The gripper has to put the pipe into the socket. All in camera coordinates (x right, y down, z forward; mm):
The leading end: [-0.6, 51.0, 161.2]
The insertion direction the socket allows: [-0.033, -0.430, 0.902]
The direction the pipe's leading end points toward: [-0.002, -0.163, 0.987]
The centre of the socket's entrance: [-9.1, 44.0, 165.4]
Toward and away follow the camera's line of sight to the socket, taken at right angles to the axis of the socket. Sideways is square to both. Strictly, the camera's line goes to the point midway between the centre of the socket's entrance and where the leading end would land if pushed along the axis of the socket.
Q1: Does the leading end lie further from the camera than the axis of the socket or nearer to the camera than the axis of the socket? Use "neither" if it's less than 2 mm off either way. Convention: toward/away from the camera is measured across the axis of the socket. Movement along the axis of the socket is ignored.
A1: further

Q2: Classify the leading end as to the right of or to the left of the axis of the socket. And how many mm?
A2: right, 8.2 mm

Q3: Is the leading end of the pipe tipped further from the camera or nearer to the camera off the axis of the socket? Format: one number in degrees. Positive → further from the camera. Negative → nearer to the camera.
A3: 16

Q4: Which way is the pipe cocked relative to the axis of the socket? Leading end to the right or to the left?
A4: right
